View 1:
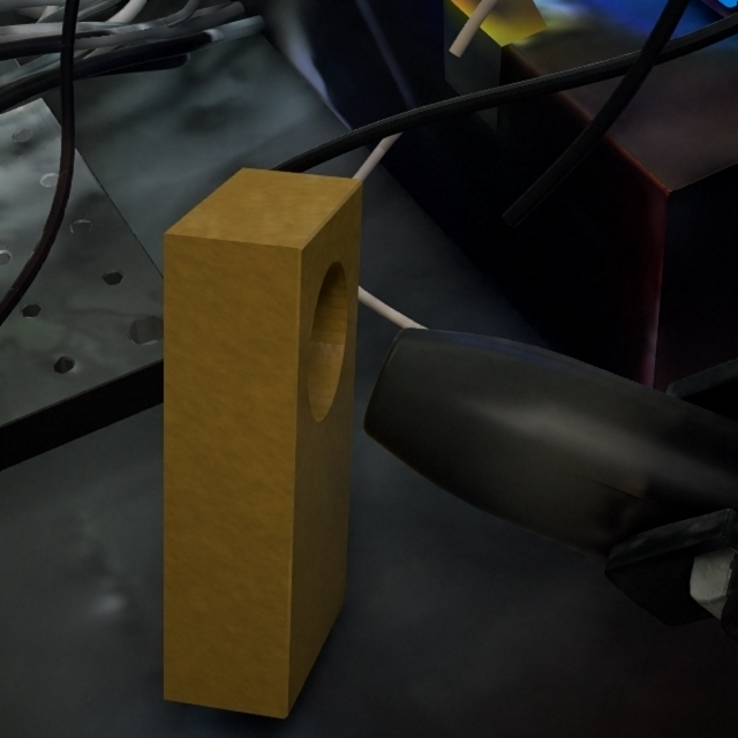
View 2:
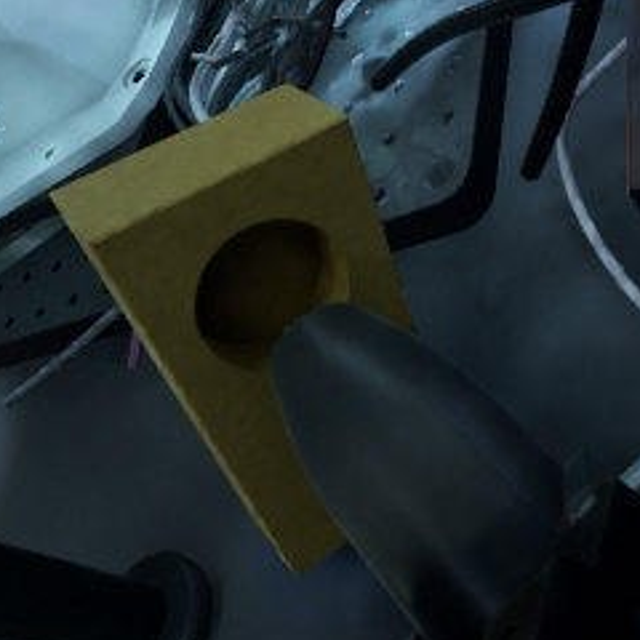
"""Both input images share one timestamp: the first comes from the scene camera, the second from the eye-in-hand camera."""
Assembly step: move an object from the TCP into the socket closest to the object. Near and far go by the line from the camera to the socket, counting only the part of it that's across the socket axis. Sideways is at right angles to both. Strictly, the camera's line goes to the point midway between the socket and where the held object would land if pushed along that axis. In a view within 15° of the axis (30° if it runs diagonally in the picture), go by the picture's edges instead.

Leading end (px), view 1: (380, 378)
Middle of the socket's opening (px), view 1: (328, 341)
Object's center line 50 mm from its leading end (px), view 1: (593, 461)
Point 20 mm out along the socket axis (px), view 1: (417, 351)
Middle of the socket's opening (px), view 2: (276, 298)
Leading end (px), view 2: (318, 345)
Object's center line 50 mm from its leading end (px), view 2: (460, 510)
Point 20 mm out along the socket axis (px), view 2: (319, 337)
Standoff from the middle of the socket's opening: 12 mm
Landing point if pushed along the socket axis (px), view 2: (293, 322)
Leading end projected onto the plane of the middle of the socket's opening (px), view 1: (328, 372)
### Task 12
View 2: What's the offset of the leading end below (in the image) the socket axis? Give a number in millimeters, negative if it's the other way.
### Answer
1
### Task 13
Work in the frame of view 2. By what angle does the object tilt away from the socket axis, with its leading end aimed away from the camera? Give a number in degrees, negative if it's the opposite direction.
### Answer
-15
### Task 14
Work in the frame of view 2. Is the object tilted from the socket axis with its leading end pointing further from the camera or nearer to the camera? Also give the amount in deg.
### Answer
Nearer, 15°
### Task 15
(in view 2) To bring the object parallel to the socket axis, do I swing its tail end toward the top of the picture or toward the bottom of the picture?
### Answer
Up
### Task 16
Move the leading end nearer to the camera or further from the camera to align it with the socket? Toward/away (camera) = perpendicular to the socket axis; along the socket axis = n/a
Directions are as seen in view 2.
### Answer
Nearer
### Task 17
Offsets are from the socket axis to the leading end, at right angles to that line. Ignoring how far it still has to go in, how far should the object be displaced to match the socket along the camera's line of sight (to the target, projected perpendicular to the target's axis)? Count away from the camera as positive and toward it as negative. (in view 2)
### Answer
-8 mm
